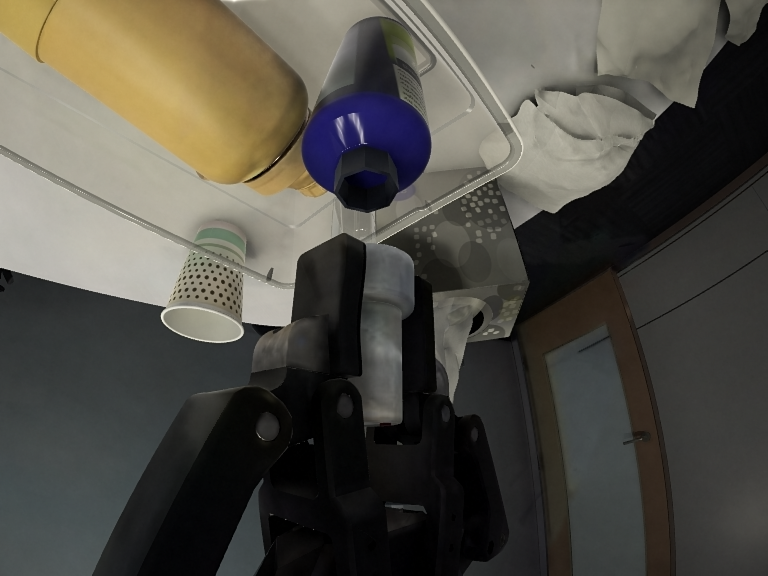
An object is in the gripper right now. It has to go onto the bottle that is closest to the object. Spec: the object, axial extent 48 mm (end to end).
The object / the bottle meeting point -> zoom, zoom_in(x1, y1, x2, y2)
zoom_in(150, 60, 590, 500)
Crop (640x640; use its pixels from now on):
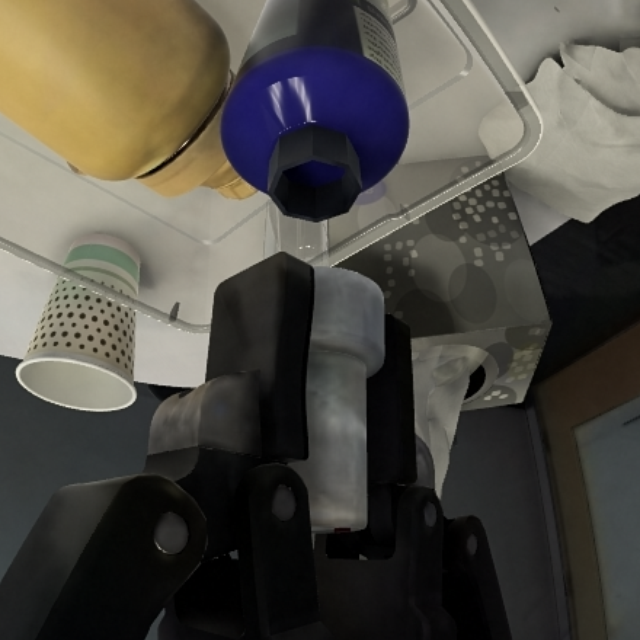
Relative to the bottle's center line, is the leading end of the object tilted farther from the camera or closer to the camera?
Closer
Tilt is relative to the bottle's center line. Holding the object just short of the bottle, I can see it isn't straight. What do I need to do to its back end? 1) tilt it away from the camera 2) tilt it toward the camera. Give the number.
2
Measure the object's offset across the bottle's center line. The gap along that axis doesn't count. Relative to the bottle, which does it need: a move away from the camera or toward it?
toward
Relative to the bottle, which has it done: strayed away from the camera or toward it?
away
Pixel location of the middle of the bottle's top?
(314, 191)
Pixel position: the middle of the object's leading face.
(318, 301)
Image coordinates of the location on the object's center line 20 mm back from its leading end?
(319, 389)
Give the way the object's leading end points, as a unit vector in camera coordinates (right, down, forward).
[-0.03, -0.90, 0.44]
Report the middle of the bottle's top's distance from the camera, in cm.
12.5 cm
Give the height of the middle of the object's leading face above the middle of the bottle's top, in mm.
28.6
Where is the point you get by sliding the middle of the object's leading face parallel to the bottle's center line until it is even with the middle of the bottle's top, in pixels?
(315, 205)
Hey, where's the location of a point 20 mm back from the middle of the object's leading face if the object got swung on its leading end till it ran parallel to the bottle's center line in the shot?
(321, 386)
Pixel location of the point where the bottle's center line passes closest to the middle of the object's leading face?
(317, 288)
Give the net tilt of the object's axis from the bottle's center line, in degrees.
4
